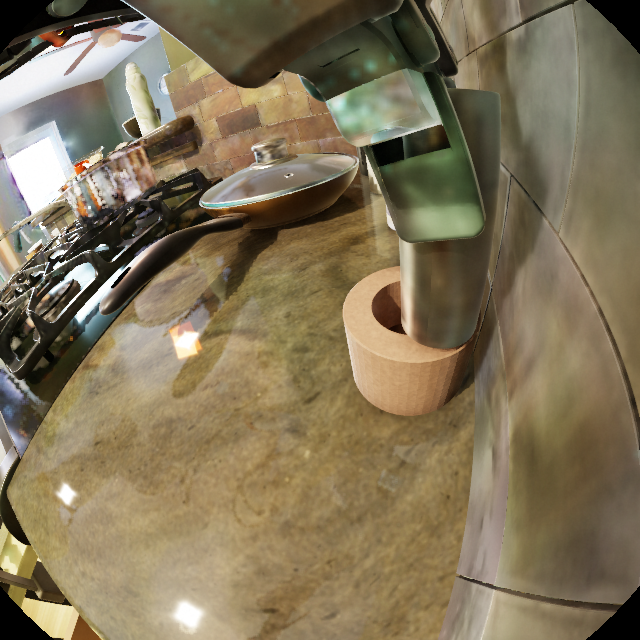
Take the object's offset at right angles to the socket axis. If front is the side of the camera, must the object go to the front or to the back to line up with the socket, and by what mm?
To the back, 9.8 mm.

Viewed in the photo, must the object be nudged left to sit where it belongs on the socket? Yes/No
Yes

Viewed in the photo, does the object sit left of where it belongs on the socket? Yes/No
No

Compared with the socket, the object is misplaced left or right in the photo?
Right
